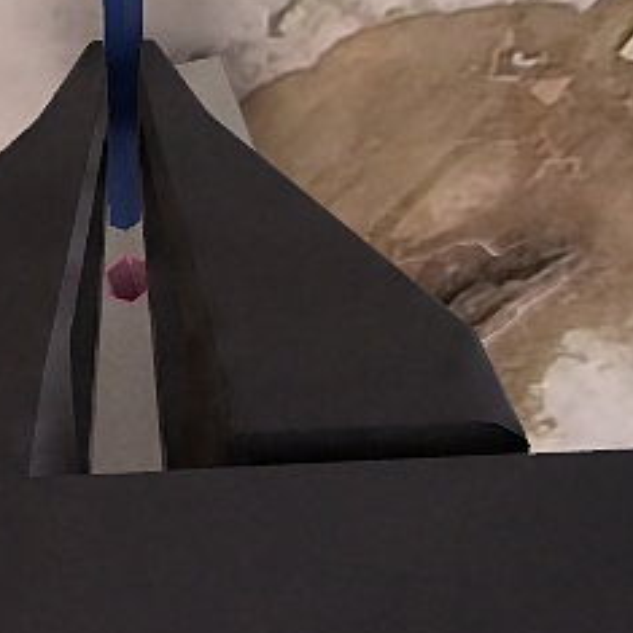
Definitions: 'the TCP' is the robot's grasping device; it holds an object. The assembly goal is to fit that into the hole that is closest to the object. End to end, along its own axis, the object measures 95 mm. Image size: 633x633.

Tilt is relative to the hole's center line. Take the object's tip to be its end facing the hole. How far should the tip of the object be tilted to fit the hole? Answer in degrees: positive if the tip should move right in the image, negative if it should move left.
+10.0°

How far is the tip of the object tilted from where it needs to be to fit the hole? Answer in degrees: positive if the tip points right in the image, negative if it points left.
-10.0°

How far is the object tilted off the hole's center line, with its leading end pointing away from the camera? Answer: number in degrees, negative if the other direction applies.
-0.4

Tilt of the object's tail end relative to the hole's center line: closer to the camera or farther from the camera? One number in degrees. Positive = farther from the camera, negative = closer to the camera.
0.4

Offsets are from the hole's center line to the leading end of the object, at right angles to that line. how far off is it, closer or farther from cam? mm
closer, 7.8 mm

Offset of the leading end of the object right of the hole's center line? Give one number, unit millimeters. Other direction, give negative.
2.9

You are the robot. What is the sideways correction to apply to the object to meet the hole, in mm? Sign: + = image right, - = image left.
-2.9 mm

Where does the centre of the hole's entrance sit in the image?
x=129, y=278

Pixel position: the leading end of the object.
x=123, y=215

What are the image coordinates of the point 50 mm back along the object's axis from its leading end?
x=122, y=21

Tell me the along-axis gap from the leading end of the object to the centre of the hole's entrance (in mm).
35.2 mm

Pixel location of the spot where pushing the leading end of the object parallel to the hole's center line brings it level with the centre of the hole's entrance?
x=149, y=304
